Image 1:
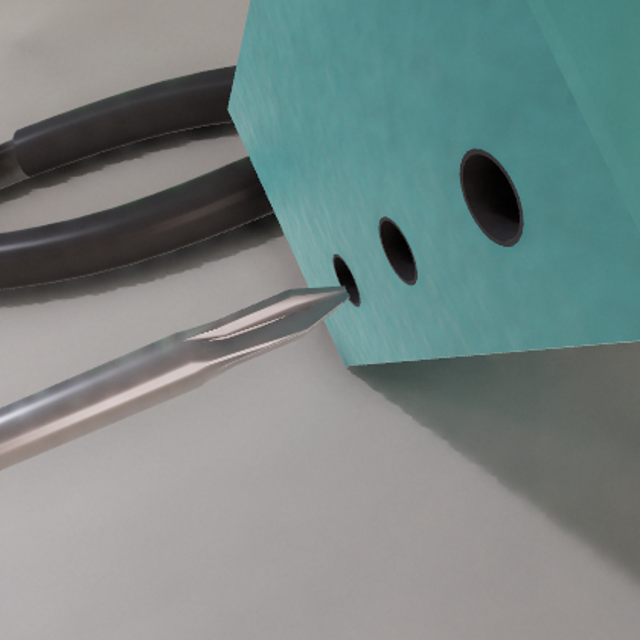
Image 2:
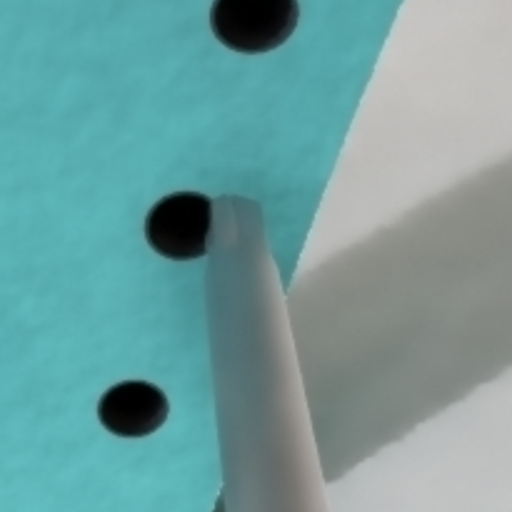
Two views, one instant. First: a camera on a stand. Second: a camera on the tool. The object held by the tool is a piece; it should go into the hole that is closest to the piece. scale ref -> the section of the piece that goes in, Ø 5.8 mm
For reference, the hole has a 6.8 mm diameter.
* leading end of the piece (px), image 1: (346, 292)
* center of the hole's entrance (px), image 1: (397, 251)
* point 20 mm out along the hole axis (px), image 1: (214, 331)
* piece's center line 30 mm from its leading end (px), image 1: (55, 415)
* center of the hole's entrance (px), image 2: (184, 226)
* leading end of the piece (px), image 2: (229, 199)
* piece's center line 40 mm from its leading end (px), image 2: (267, 462)
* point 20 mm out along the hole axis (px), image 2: (191, 329)
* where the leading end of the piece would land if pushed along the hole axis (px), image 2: (224, 165)
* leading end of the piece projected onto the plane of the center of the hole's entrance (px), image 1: (429, 256)
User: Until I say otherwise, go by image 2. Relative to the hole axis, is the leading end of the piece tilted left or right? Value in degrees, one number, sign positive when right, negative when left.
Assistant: 0
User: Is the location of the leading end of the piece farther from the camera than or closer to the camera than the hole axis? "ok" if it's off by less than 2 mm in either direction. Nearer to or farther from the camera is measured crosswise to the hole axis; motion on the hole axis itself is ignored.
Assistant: closer
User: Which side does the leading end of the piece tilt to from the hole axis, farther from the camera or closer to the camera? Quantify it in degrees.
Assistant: farther, 1°
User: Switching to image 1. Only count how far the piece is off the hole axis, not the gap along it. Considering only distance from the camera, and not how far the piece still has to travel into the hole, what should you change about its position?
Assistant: Move it farther from the camera
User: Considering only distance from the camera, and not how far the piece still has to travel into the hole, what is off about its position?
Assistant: It is too close to the camera
